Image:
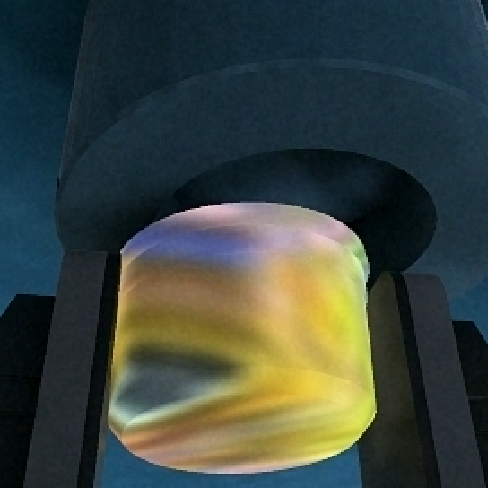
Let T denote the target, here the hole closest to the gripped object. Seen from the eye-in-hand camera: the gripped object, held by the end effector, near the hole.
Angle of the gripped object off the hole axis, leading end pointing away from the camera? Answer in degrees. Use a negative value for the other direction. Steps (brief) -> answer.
Leading end at (241, 272)
20 mm back along its center line: (244, 409)
If it were straight, that would be at (243, 408)
The difference has a component of 0.9 px further from the camera
At about 3.06 px/mm, that's 0.9 / 3.06 = 0.3 mm
Its tail end leans asin(0.3 / 20) = 1° that way, so its leading end points nearer to the camera
So: -1
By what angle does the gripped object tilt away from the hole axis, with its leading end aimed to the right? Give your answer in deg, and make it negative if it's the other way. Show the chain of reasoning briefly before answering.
Leading end at (241, 272)
20 mm back along its center line: (244, 409)
If it were straight, that would be at (243, 408)
The difference has a component of 0.0 px to the right
At about 8.0 px/mm, that's 0.0 / 8.0 = 0.0 mm
Its tail end leans asin(0.0 / 20) = 0° that way
So: 0
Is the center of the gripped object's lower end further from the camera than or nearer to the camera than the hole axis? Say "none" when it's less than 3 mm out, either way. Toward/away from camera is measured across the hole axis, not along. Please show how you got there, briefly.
Leading end at (241, 272), hole at (293, 239)
Gap along the axis ≈ 3.8 mm
Pushed straight in, it lands at (241, 249)
Its miss has a component of 7.7 px further from the camera
Scale that way ≈ 3.93 px/mm
Offset = 7.7 / 3.93 = 2.0 mm
So: none
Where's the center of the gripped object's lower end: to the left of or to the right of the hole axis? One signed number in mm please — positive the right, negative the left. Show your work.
Leading end at (241, 272), hole at (293, 239)
Gap along the axis ≈ 3.8 mm
Pushed straight in, it lands at (241, 249)
Its miss has a component of 53.2 px to the left
Scale that way ≈ 7.03 px/mm
Offset = 53.2 / 7.03 = 7.6 mm
So: -7.6
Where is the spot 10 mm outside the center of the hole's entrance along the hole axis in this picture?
(298, 301)
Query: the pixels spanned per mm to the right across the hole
7.1
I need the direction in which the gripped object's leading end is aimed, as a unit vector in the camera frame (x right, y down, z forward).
[-0.03, -0.82, 0.57]
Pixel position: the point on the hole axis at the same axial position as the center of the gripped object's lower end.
(295, 262)
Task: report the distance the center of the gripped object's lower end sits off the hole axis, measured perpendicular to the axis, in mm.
7.8 mm
